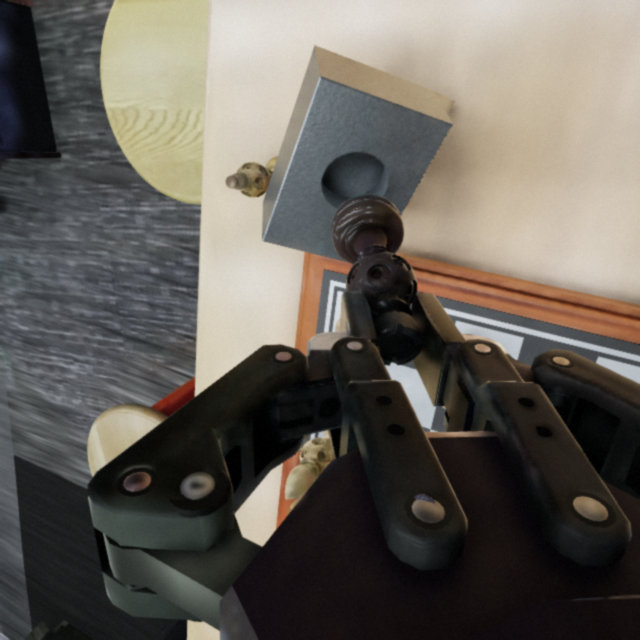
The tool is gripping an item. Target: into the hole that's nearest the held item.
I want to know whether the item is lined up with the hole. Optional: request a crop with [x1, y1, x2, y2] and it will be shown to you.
[150, 80, 510, 440]
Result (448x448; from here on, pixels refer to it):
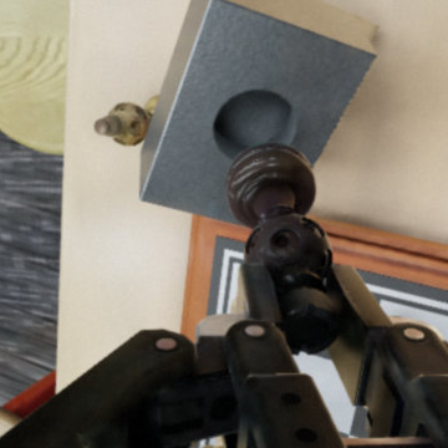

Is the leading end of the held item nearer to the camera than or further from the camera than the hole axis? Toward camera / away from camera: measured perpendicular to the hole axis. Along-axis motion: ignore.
further

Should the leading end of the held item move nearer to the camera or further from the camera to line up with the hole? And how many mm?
nearer, 4 mm

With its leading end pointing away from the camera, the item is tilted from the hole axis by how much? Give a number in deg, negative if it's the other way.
6

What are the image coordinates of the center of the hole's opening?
(254, 128)

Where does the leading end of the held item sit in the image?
(267, 180)

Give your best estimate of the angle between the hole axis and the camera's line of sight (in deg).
32°

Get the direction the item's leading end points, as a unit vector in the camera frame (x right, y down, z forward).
[-0.05, -0.64, 0.76]

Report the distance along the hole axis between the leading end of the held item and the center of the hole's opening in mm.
27 mm

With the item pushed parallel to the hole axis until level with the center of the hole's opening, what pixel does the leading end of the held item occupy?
(258, 138)

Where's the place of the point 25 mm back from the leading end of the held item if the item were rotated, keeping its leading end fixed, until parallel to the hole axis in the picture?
(278, 226)
